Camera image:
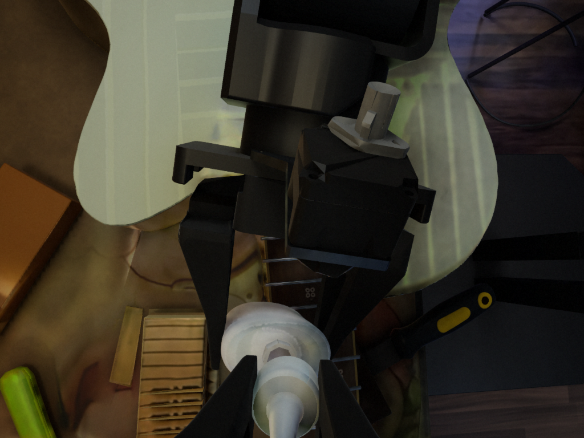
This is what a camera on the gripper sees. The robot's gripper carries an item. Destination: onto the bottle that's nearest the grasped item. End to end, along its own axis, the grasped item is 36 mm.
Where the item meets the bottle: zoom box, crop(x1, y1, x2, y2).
crop(200, 248, 390, 438)
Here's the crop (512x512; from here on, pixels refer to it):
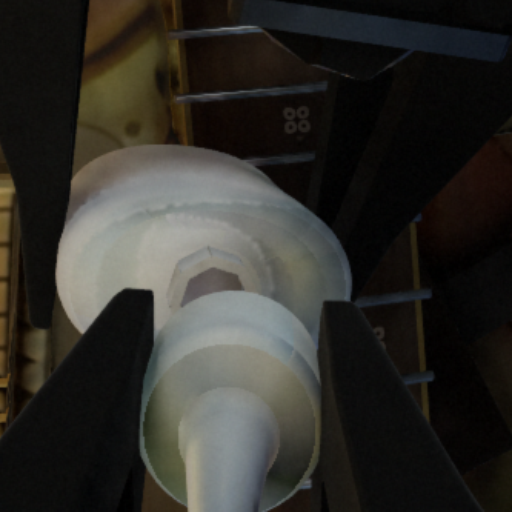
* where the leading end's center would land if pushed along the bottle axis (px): (188, 270)
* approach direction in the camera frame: [-0.13, 0.10, 0.99]
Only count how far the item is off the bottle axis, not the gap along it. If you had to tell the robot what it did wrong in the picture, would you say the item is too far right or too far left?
I'd say it's too far left.
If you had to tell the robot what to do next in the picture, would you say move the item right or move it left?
I'd say move it right.
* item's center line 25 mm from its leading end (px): (222, 509)
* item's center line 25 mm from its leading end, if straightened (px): (274, 477)
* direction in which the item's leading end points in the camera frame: [0.02, 0.01, 1.00]
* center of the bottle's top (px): (215, 301)
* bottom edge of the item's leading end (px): (234, 467)
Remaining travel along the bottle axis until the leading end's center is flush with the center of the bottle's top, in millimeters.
Hard to tell when looking along the axis: probably 45 to 63 mm. A side view would settle it.
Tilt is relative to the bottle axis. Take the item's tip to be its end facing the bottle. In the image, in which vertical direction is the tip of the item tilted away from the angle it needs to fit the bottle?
Up
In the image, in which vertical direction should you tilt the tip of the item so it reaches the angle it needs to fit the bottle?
Down
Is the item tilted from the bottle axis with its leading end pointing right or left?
right
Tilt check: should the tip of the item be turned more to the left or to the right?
left
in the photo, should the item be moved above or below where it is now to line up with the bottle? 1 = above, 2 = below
2
